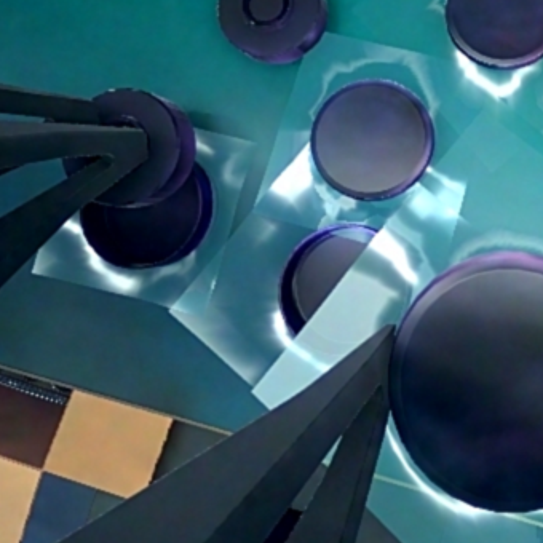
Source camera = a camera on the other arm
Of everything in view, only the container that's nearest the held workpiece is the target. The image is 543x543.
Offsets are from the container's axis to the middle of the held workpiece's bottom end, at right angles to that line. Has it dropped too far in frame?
No
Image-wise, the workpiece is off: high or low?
High
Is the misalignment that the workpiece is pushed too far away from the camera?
No
